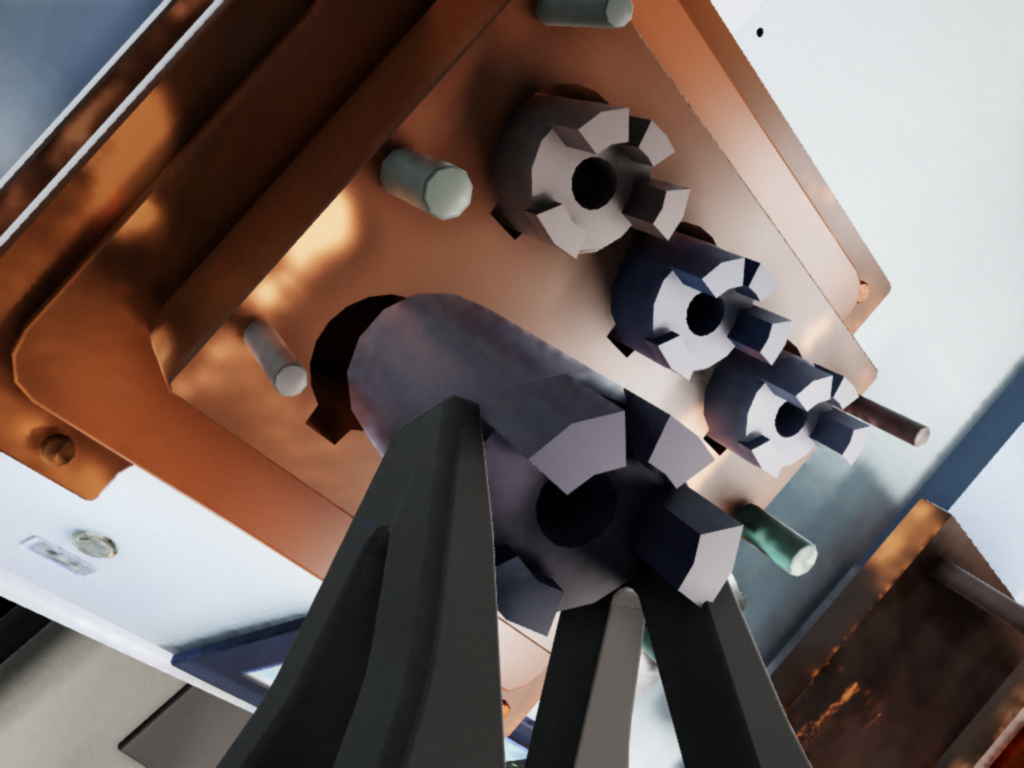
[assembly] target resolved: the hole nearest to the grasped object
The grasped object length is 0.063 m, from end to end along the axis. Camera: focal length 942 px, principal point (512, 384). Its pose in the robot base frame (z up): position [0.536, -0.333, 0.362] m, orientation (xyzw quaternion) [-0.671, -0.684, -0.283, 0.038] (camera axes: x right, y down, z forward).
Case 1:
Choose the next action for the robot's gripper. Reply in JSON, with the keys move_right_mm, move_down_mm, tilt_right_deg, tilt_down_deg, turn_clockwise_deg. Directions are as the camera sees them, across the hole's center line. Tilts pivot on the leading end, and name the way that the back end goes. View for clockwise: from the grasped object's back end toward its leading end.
{"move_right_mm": 2.3, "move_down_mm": 13.5, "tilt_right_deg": 4, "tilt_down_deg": 4, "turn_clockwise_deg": 0}
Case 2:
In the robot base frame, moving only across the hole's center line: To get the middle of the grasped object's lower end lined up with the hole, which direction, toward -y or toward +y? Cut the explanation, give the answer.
+y
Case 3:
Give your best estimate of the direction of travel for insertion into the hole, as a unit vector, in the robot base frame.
[0.00, 0.00, -1.00]
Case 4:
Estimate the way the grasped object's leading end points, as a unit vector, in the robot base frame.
[0.07, 0.07, -0.99]
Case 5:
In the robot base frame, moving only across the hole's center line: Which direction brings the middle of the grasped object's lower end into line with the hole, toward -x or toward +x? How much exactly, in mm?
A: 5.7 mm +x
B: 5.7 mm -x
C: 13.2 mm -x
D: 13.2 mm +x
D
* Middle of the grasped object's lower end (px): (434, 378)
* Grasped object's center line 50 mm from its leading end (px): (567, 498)
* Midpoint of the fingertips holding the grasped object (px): (543, 444)
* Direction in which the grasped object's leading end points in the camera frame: [-0.37, -0.28, 0.89]
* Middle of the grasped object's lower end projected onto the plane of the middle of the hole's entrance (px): (359, 309)
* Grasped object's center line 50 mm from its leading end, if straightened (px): (592, 522)
